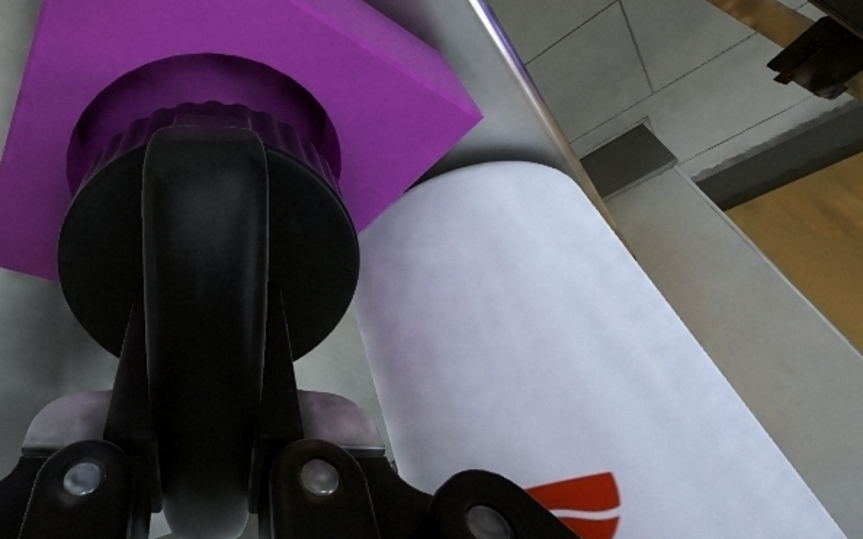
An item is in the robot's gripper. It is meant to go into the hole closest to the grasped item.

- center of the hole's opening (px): [206, 185]
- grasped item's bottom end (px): [211, 235]
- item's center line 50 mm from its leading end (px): [207, 379]
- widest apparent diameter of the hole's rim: 274 px
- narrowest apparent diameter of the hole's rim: 216 px
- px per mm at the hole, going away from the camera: 3.0
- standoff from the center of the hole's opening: 10.0 mm
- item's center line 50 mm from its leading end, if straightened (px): [222, 417]
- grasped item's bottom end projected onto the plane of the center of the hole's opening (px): [209, 208]
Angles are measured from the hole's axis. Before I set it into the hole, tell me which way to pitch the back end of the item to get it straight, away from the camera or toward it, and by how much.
Away from the camera by 15.3°
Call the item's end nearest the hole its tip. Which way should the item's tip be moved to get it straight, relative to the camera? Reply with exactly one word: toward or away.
toward
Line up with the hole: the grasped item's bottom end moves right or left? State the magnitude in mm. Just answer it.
left, 0.6 mm
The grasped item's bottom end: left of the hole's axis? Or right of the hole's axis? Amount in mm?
right, 0.6 mm
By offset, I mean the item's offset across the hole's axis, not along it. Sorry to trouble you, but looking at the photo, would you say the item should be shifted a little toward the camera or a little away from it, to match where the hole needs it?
toward
